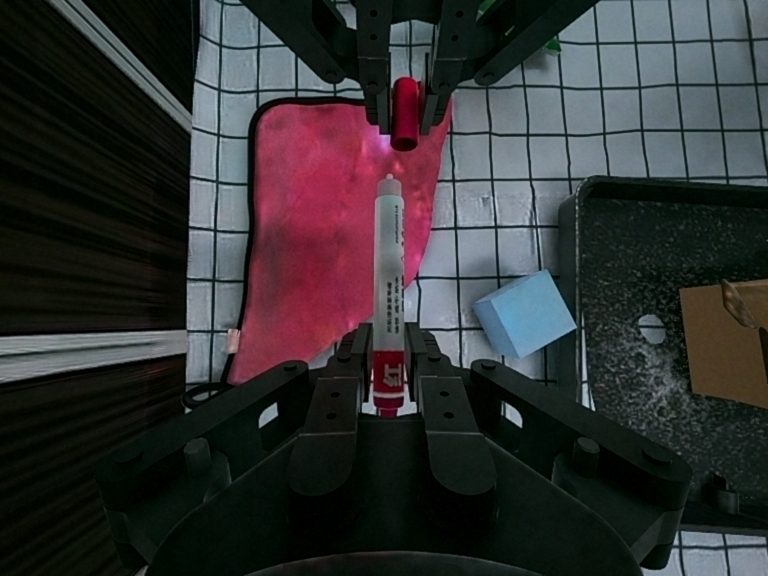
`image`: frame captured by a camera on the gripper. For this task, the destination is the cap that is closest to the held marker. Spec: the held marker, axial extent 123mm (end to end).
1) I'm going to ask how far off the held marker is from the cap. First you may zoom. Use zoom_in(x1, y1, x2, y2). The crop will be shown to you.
zoom_in(310, 90, 500, 280)
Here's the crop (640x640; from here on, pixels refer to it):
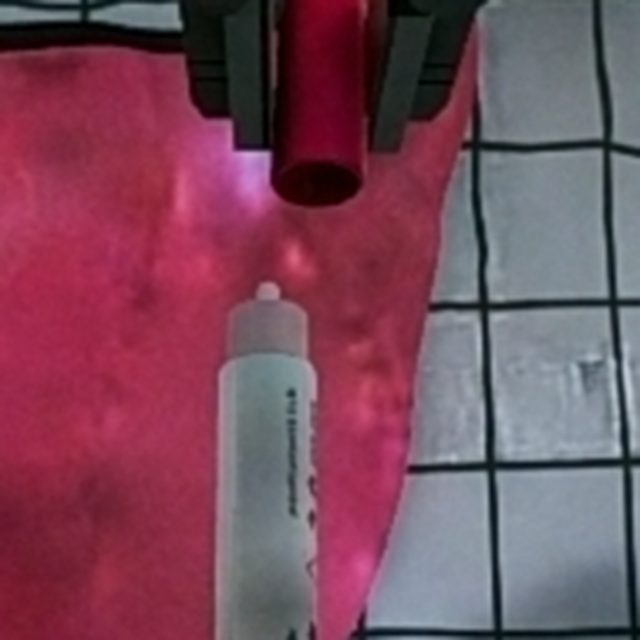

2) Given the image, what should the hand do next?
Swing the held marker's back end 5.0° away from the camera, pivoting on its leading end. Move the held marker 7.9 mm right and 8.6 mm away from the camera. Then guide it straight in.
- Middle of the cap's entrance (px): (317, 184)
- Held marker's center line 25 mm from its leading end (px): (267, 432)
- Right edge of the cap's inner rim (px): (359, 185)
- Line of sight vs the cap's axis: 60.6°
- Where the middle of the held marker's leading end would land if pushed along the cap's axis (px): (270, 155)
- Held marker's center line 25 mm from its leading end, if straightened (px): (264, 437)
